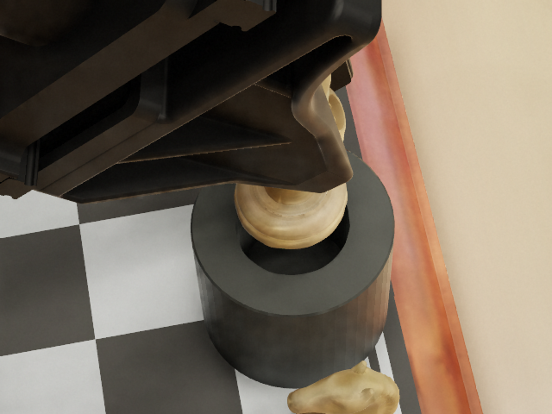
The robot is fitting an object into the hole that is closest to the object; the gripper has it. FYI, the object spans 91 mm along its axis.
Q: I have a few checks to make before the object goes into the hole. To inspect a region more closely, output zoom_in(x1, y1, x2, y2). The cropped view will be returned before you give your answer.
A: zoom_in(160, 130, 360, 330)
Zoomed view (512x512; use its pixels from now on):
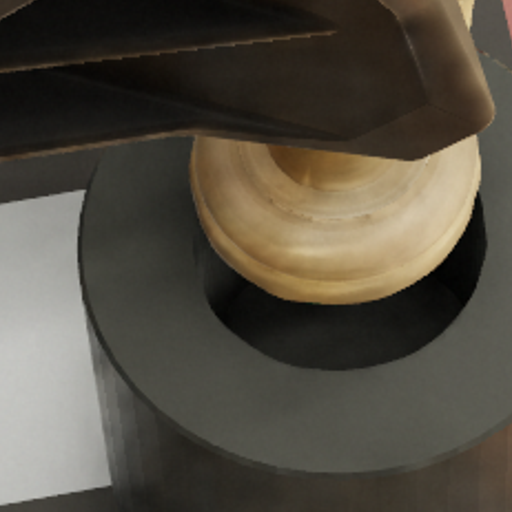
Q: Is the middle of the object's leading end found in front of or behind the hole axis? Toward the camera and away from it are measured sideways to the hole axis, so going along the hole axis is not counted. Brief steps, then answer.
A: Bottom at (334, 175), hole at (339, 238)
Gap along the axis ≈ 11.4 mm
Pushed straight in, it lands at (336, 225)
Its miss has a component of 13.1 px away from the viewer
Scale that way ≈ 8.28 px/mm
Offset = 13.1 / 8.28 = 1.6 mm
So: behind
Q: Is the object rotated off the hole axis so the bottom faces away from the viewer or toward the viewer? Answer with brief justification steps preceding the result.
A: If it were straight, the object would be seen about 28° from end-on
It's seen about 23° from end-on
Its tail end leans 28 - 23 = 5° toward the viewer, so its bottom points away from the viewer
So: away
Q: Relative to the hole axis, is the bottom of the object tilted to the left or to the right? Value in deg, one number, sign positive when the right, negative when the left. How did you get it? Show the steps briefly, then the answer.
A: Bottom at (334, 175)
10 mm back along its center line: (335, 137)
If it were straight, that would be at (333, 129)
The difference has a component of 2.1 px to the right
At about 9.77 px/mm, that's 2.1 / 9.77 = 0.2 mm
Its tail end leans asin(0.2 / 10) = 1° that way, so its bottom points to the left
So: -1
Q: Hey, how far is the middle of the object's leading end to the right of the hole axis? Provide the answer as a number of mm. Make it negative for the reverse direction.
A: -0.3
